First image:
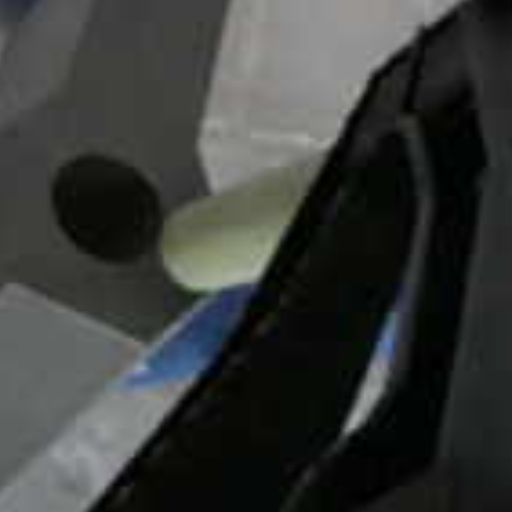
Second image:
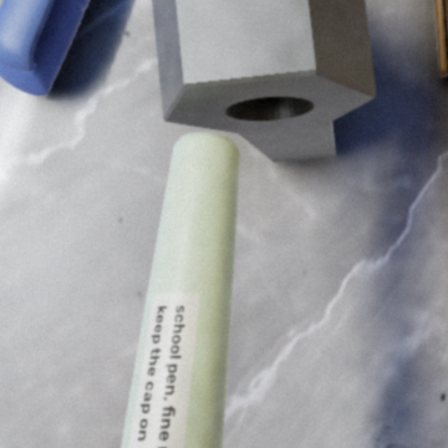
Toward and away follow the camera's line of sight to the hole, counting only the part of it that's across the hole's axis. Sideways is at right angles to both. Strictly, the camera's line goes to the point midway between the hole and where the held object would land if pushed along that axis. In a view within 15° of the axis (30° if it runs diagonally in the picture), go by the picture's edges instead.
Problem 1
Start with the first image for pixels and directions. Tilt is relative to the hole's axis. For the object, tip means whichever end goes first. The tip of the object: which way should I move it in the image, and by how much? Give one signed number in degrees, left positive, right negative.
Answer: -12°

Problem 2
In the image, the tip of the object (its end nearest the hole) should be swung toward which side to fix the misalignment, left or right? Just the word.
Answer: right

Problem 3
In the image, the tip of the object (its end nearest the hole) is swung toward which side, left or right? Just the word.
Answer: left

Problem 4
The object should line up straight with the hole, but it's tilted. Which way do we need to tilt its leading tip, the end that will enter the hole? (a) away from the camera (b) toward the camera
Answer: b

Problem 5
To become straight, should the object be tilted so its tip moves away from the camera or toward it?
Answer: It should be tilted so its tip moves toward the camera.

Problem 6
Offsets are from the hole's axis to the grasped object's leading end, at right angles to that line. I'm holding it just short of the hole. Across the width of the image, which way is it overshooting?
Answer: To the right.

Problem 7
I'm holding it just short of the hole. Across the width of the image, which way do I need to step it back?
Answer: To the left.

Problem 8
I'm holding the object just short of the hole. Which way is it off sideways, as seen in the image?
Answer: Right.
